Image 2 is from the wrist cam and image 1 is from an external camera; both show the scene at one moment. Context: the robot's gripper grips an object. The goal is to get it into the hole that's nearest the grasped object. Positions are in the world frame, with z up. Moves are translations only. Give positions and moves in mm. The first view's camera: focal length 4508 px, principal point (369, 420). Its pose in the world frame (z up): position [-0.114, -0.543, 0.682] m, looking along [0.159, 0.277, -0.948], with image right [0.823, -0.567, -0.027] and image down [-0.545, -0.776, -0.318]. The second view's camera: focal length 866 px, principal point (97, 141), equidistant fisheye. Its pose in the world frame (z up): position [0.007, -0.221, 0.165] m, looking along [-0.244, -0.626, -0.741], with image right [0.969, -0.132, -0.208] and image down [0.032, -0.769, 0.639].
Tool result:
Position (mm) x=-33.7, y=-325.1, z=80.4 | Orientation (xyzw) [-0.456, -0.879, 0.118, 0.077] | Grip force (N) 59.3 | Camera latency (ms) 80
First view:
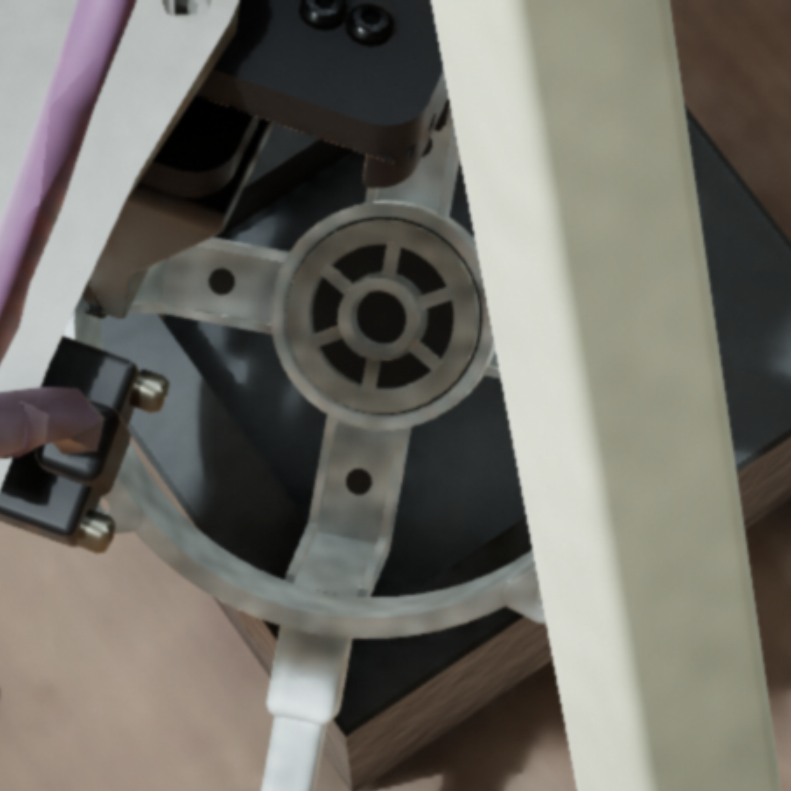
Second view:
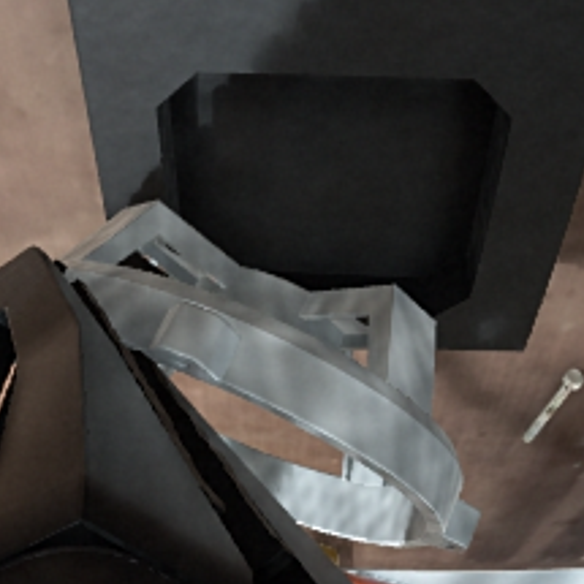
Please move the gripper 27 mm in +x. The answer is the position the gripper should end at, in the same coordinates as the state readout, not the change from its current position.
x=-6.7, y=-325.1, z=80.4

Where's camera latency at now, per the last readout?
80 ms

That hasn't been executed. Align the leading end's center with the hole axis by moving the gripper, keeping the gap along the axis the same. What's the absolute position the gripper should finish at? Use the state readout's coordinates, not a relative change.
x=-24.4, y=-321.8, z=80.4
